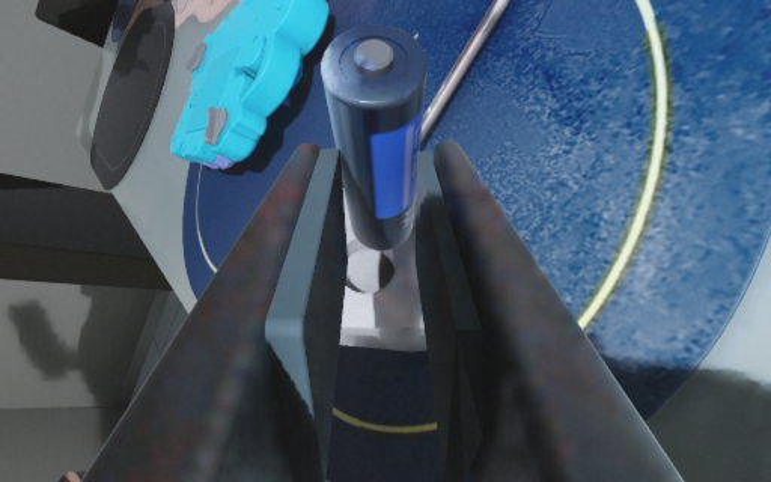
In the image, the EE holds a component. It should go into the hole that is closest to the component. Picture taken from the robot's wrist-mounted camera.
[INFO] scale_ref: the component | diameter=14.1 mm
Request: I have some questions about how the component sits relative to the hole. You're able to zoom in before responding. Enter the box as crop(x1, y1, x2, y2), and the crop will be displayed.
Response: crop(220, 50, 570, 400)
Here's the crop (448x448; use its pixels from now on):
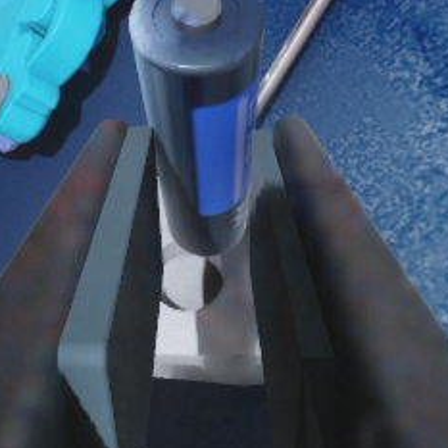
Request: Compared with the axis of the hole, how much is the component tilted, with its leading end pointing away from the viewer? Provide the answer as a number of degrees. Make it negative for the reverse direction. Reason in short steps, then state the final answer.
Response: If it were straight, the component would be seen about 22° from end-on
It's seen about 26° from end-on
Its rear end leans 26 - 22 = 4° away from the viewer, so its leading end points toward the viewer
Answer: -4
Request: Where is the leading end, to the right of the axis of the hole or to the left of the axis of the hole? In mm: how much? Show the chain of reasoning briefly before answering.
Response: Leading end at (206, 221), hole at (186, 274)
Gap along the axis ≈ 33.0 mm
Pushed straight in, it lands at (210, 274)
Its miss has a component of 23.3 px to the right
Scale that way ≈ 4.32 px/mm
Offset = 23.3 / 4.32 = 5.4 mm
Answer: Right, 5.4 mm
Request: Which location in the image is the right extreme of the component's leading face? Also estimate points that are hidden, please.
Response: (246, 216)
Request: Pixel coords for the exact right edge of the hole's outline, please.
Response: (223, 269)
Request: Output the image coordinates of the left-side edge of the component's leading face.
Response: (167, 226)
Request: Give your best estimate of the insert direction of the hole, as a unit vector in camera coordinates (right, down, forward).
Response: [0.02, 0.33, 0.94]
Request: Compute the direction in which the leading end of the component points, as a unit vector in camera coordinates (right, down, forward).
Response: [0.02, 0.40, 0.92]
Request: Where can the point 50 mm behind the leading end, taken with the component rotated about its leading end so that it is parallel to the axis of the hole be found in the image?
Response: (195, 35)
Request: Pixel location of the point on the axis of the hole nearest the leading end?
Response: (176, 222)
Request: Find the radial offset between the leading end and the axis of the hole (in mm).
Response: 5.4 mm
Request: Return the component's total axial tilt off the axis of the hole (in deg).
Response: 4 degrees
